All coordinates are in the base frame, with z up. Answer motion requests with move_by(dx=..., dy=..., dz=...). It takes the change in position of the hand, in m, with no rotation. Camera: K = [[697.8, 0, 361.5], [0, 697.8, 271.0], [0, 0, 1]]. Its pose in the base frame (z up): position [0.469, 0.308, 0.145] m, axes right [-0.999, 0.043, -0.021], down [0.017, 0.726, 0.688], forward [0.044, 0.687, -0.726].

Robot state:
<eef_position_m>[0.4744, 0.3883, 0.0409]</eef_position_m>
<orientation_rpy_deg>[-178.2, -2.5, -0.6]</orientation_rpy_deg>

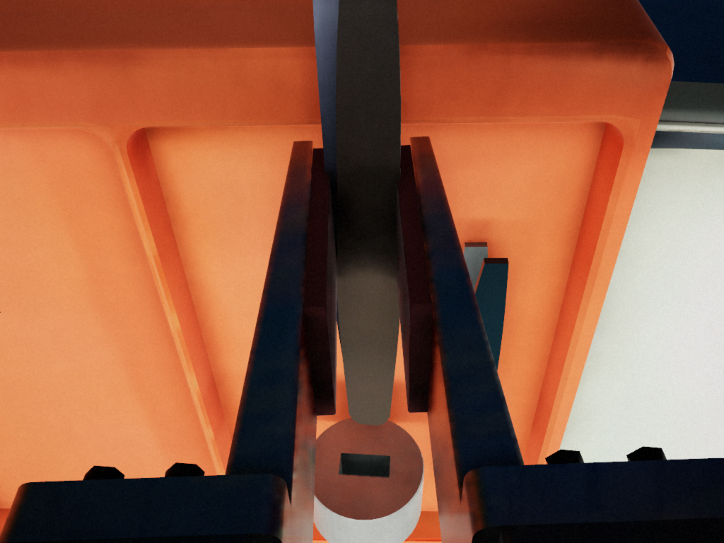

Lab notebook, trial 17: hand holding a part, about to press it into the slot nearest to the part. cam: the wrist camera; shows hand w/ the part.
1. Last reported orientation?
[-178.2, -2.5, -0.6]

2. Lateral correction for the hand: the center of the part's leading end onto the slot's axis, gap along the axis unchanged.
move_by(dx=0.0018, dy=0.0000, dz=-0.0015)

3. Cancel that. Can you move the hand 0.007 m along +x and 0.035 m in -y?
move_by(dx=0.0070, dy=-0.0350, dz=0.0000)
